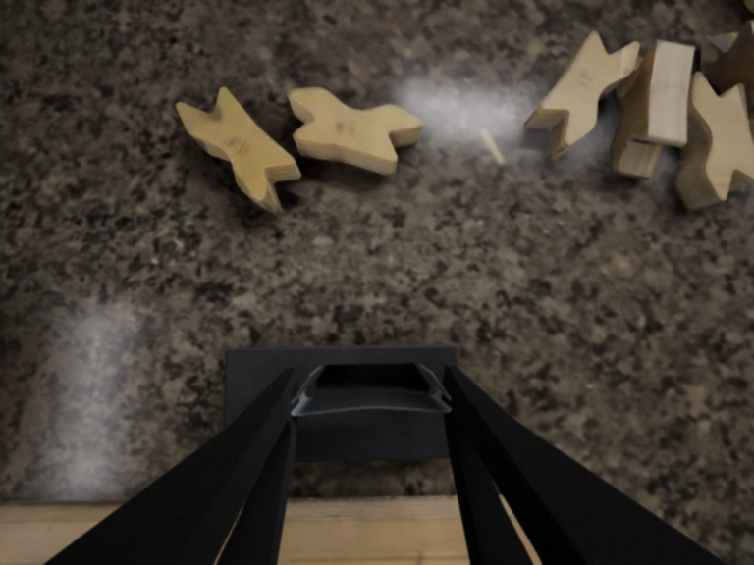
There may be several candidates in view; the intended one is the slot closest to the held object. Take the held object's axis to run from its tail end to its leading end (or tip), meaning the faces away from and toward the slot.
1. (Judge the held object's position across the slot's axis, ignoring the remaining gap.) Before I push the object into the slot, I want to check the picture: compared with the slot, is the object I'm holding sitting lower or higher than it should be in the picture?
higher
